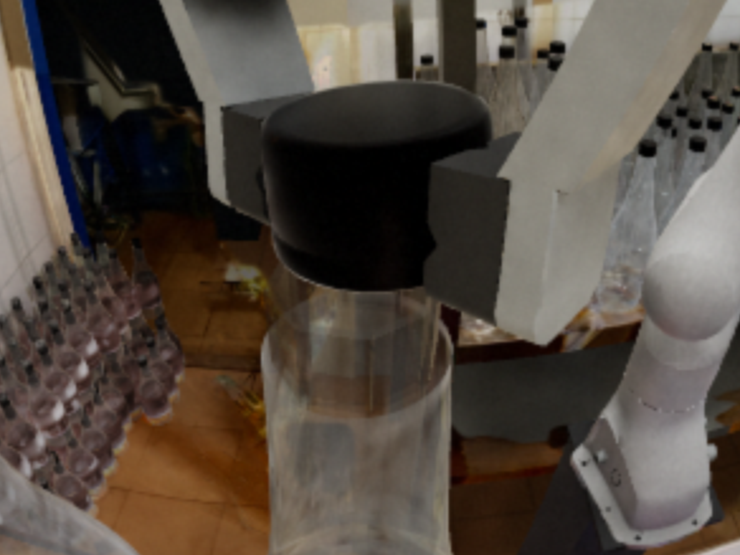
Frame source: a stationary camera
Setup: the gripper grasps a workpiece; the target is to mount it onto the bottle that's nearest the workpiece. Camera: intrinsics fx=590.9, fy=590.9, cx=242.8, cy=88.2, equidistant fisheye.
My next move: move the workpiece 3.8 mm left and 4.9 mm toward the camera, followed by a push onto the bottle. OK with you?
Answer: No. Swing the workpiece's top 3° right and 4° toward the camera, pivoting on its lower end. Then make that move, and slide it straight on.
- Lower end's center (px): (383, 231)
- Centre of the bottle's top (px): (354, 279)
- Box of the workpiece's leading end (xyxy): [274, 185, 492, 294]
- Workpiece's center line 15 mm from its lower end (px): (375, 127)
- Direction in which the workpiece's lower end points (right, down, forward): [0.14, 0.96, 0.24]
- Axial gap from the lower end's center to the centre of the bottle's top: 4.5 mm
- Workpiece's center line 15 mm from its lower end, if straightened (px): (381, 129)
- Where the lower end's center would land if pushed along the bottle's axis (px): (383, 258)
